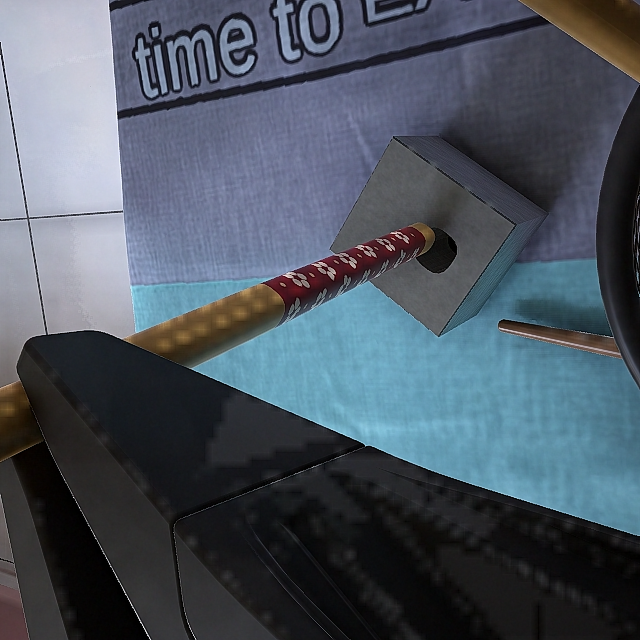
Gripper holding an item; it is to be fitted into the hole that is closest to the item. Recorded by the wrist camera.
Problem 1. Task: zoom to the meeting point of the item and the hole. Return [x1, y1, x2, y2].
[360, 170, 500, 310]
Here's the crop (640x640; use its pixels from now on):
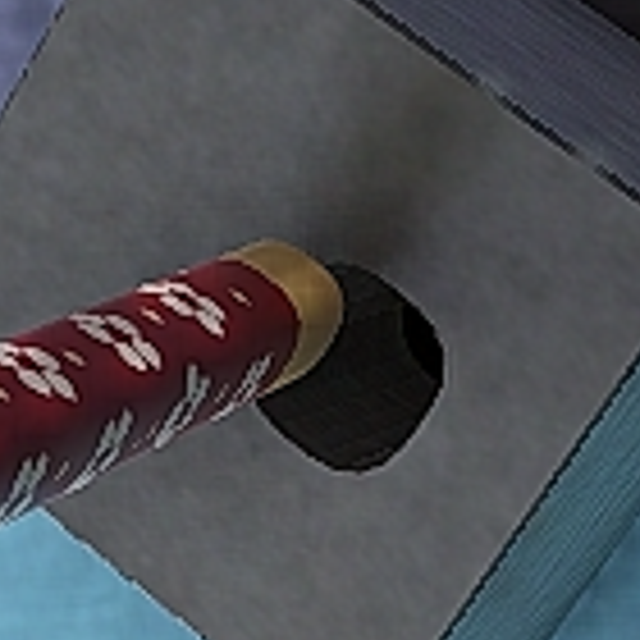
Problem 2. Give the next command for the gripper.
Swing the item's rear end 2.9° up in the image and 4.1° away from the camera, pivoting on its leading end. Shift the item 0.0045 m down in the image. Then guide it straight in.
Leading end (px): (283, 307)
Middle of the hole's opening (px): (344, 368)
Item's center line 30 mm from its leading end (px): (93, 391)
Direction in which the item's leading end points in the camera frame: [0.44, -0.24, 0.86]
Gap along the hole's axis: 0.0032 m
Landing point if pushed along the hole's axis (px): (304, 301)
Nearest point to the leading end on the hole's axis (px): (323, 375)
